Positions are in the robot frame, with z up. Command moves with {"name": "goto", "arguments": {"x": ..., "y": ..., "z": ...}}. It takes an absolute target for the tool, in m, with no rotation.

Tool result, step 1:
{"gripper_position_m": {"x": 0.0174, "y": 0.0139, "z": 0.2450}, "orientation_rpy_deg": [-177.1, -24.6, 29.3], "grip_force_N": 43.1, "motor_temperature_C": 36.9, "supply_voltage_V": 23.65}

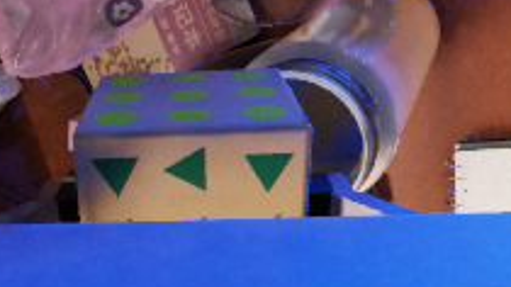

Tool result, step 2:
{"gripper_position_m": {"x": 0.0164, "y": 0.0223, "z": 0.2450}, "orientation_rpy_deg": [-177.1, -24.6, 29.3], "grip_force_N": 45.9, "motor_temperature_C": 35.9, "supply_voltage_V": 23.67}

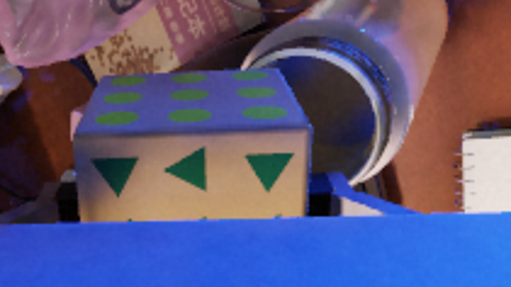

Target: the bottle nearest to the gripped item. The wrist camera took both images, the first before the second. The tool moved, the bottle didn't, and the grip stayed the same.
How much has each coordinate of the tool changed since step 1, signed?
{"x": -0.0010, "y": 0.0084, "z": 0.0000}
